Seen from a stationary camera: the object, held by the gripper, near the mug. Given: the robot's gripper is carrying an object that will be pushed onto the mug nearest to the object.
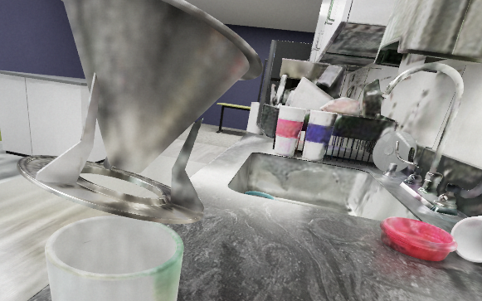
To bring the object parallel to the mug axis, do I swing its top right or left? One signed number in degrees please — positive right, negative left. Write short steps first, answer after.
Bottom at [119, 187]
50 mm back along its center line: [144, 99]
If it were straight, that would be at [121, 93]
The difference has a component of 23.5 px right
At about 2.0 px/mm, that's 23.5 / 2.0 = 11.8 mm
Its top leans asin(11.8 / 50) = 14° that way, so its bottom points left
Answer: -14
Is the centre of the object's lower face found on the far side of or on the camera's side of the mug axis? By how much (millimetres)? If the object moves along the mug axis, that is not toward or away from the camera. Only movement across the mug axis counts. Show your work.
Bottom at [119, 187], mug at [118, 240]
Gap along the axis ≈ 34.3 mm
Pushed straight on, it lands at [118, 241]
Its miss has a component of 1.1 px towards the camera
Scale that way ≈ 0.77 px/mm
Offset = 1.1 / 0.77 = 1.4 mm
Answer: camera's side, 1.4 mm
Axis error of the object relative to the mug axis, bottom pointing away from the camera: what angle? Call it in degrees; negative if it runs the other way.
-5
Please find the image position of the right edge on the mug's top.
[183, 240]
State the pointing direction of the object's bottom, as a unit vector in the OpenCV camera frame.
[-0.33, 0.92, 0.24]
